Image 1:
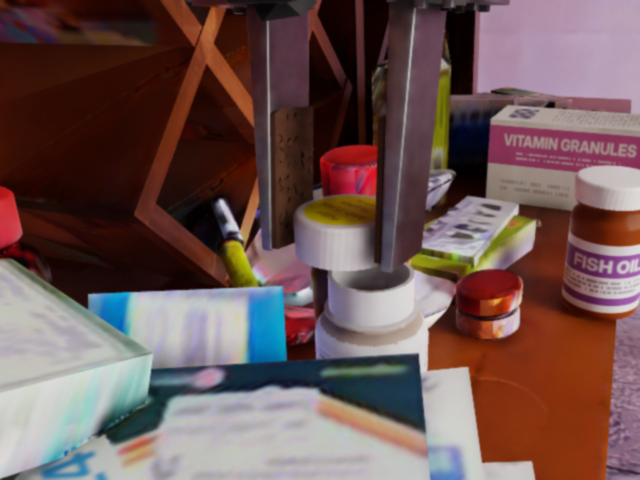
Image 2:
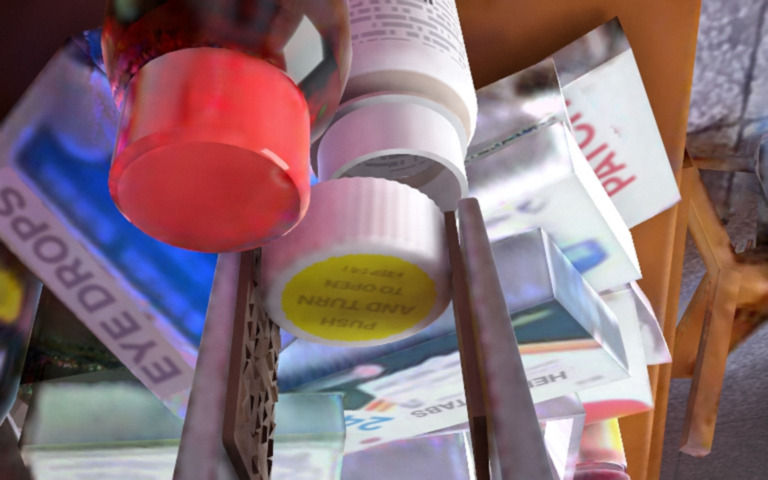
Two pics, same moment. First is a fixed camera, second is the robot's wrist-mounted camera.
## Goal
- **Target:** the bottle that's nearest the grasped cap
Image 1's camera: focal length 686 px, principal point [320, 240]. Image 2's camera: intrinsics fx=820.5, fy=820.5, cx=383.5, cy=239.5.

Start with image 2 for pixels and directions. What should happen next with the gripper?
Move the grasped cap 0.88 cm right and 0.14 cm toward the camera. Then guide it straight on.
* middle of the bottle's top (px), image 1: [370, 272]
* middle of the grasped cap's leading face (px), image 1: [347, 249]
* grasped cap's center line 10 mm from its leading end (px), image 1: [346, 223]
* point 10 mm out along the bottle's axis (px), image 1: [370, 247]
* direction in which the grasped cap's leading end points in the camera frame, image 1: [0.04, 0.92, 0.38]
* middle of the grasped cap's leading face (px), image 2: [355, 239]
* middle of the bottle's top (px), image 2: [394, 200]
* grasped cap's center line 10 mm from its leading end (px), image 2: [357, 279]
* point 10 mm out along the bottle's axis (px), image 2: [399, 238]
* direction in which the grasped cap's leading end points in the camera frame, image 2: [-0.07, -0.79, 0.62]
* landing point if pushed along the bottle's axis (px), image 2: [352, 209]
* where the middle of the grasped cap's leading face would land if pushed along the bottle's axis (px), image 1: [347, 269]
